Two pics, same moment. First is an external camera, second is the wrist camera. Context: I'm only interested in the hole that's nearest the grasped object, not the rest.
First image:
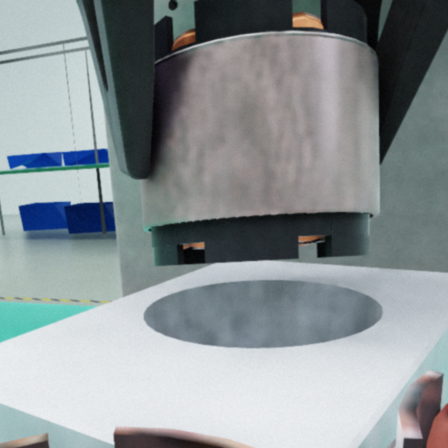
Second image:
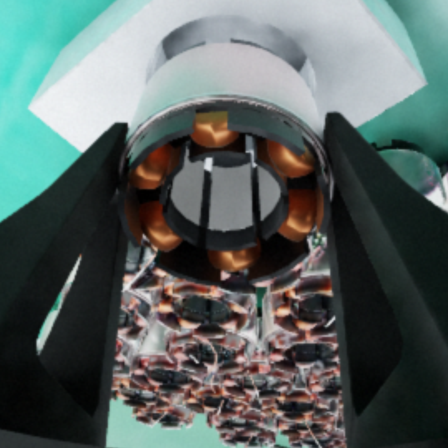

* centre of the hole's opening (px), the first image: [258, 307]
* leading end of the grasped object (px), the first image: [258, 260]
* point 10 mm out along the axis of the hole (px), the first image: [257, 258]
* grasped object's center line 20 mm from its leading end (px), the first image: [254, 156]
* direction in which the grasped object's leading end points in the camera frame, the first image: [0.05, 0.99, 0.10]
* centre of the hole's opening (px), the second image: [229, 89]
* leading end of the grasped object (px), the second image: [227, 112]
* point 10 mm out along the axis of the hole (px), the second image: [227, 113]
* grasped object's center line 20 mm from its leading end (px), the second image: [225, 155]
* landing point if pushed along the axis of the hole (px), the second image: [229, 90]
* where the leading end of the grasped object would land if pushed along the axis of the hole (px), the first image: [258, 307]
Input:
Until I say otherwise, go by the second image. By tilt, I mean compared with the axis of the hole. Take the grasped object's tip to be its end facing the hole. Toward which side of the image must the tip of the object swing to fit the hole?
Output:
Right
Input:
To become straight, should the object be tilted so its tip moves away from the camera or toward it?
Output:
It should be tilted so its tip moves toward the camera.
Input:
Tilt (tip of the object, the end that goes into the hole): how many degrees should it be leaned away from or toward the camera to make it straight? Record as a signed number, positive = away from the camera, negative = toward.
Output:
-11.4°
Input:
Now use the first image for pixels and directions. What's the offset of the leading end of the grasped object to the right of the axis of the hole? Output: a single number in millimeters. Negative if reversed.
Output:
+0.1
